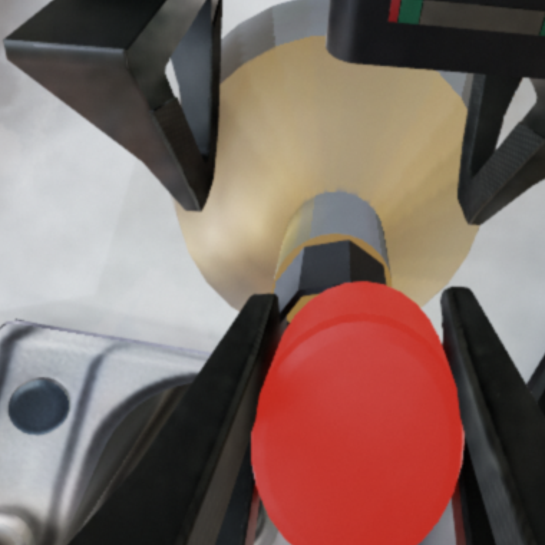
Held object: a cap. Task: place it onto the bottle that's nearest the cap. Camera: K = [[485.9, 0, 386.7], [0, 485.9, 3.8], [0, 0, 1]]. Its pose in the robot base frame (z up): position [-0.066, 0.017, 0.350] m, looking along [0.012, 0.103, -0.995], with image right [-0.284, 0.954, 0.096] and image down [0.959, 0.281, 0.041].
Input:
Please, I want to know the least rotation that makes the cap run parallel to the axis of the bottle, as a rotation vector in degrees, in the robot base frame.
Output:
[-7, 15, 0]
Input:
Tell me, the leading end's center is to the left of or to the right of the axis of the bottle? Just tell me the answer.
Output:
Right
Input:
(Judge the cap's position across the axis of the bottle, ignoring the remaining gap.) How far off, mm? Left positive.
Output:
-5 mm
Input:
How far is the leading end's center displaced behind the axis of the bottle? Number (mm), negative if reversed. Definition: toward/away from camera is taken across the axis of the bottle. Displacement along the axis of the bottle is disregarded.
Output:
0
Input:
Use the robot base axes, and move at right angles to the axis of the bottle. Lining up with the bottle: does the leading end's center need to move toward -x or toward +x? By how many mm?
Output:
1 mm +x
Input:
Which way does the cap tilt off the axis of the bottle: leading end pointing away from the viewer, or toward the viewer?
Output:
Away
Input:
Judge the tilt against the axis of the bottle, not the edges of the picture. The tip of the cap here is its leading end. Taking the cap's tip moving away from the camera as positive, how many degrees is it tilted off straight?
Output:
16°
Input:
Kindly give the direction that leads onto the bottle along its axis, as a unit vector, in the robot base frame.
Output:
[0.00, 0.00, -1.00]
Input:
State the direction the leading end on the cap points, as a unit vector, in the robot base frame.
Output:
[0.25, 0.13, -0.96]
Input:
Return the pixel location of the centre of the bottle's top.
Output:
(331,346)
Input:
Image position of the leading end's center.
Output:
(359,373)
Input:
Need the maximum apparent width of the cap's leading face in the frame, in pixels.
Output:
196
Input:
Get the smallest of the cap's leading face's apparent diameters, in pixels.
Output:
169
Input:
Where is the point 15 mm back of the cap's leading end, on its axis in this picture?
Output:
(358,421)
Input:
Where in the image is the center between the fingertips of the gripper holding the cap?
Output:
(361,311)
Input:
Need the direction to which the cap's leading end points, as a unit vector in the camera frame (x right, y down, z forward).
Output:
[-0.04, 0.24, 0.97]
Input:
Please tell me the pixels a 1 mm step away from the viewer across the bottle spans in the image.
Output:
4.9
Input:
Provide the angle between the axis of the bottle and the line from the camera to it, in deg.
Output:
37
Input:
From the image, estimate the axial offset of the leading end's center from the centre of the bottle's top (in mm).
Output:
7
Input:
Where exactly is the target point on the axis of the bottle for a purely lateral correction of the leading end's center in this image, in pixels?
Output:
(330,373)
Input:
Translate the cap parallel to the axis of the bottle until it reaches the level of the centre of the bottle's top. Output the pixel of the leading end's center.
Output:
(358,346)
